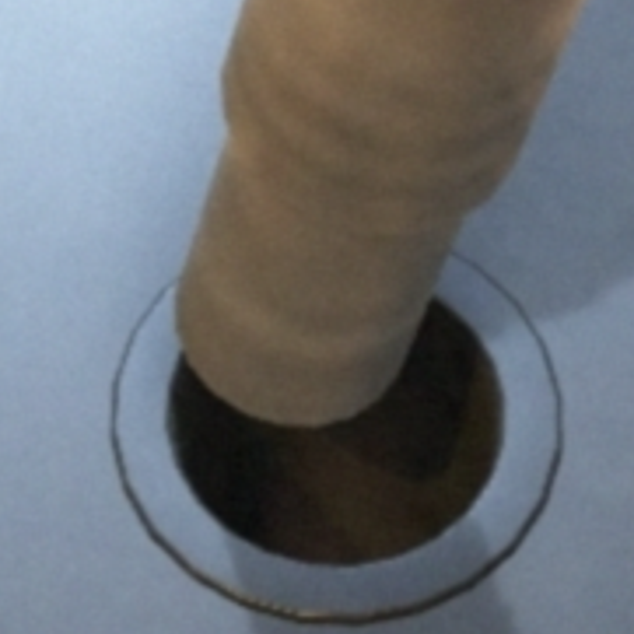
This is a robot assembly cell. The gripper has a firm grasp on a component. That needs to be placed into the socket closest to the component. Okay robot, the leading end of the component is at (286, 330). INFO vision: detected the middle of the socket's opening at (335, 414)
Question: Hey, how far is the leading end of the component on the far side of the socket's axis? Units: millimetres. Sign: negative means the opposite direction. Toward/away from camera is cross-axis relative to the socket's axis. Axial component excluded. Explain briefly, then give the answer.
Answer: Leading end at (286, 330), socket at (335, 414)
Gap along the axis ≈ 1.7 mm
Pushed straight in, it lands at (287, 349)
Its miss has a component of 65.0 px further from the camera
Scale that way ≈ 21.08 px/mm
Offset = 65.0 / 21.08 = 3.1 mm
So: +3.1

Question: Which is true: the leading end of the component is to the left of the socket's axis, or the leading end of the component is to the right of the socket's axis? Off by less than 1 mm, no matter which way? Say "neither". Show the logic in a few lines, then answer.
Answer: Leading end at (286, 330), socket at (335, 414)
Gap along the axis ≈ 1.7 mm
Pushed straight in, it lands at (287, 349)
Its miss has a component of 46.9 px to the left
Scale that way ≈ 23.81 px/mm
Offset = 46.9 / 23.81 = 2.0 mm
So: Left

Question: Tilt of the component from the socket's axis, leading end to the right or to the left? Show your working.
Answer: Leading end at (286, 330)
20 mm back along its center line: (376, 87)
If it were straight, that would be at (279, 82)
The difference has a component of 96.9 px to the right
At about 25.89 px/mm, that's 96.9 / 25.89 = 3.7 mm
Its back end leans asin(3.7 / 20) = 11° that way, so its leading end points to the left
So: Left

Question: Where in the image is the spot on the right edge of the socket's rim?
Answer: (501, 413)

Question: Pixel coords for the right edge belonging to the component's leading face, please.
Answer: (403, 340)

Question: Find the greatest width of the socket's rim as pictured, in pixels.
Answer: 329

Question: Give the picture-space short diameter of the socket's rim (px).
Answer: 288

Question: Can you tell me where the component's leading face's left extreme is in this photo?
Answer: (169, 321)

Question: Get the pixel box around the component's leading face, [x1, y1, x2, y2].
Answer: [169, 227, 403, 436]

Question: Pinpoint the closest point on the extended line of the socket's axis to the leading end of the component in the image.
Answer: (335, 395)
